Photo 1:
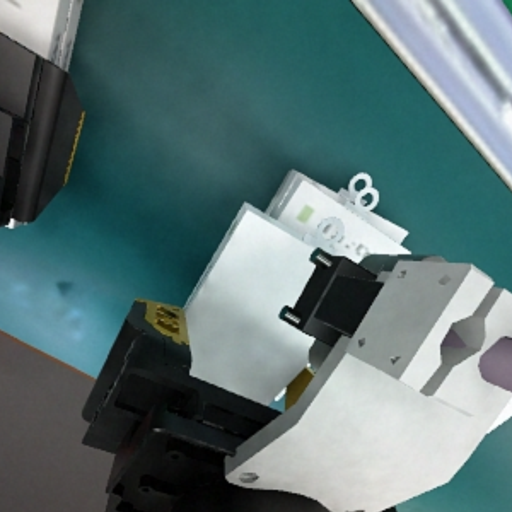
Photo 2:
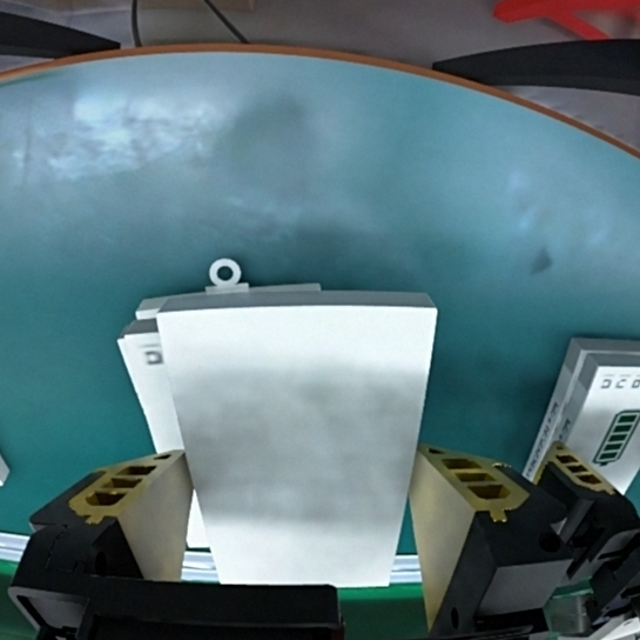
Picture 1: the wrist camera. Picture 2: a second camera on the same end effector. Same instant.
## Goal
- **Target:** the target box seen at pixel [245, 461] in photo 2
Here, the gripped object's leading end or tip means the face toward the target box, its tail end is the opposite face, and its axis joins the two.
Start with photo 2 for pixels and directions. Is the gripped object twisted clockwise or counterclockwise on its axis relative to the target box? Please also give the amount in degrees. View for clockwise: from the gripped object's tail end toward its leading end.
1° counterclockwise
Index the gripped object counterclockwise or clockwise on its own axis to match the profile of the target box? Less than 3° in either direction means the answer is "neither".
neither
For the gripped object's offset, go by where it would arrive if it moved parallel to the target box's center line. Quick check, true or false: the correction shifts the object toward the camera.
False
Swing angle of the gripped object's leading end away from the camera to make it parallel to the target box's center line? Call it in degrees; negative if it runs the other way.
-4
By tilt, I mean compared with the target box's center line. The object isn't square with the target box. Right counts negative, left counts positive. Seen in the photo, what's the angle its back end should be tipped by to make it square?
-4°
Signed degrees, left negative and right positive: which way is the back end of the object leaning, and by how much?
-4°
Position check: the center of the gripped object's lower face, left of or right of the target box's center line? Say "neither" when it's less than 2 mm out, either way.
right
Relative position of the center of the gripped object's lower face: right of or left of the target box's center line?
right
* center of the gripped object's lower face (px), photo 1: (241, 336)
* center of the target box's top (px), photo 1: (288, 311)
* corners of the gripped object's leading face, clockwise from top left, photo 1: (244, 201), (371, 276), (239, 420), (139, 383)
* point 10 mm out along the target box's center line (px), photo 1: (291, 319)
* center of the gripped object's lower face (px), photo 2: (301, 461)
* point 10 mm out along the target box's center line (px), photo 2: (244, 478)
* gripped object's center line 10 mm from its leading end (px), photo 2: (300, 480)
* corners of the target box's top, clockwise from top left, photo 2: (122, 334), (341, 322), (329, 543), (188, 547)
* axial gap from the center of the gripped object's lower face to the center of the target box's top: 21 mm
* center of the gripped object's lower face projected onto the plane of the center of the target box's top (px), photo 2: (299, 424)
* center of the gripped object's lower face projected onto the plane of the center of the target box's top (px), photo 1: (239, 319)
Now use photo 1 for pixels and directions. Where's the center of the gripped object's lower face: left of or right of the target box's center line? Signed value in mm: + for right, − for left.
-31
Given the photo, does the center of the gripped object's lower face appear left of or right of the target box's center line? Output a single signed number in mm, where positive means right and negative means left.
-31
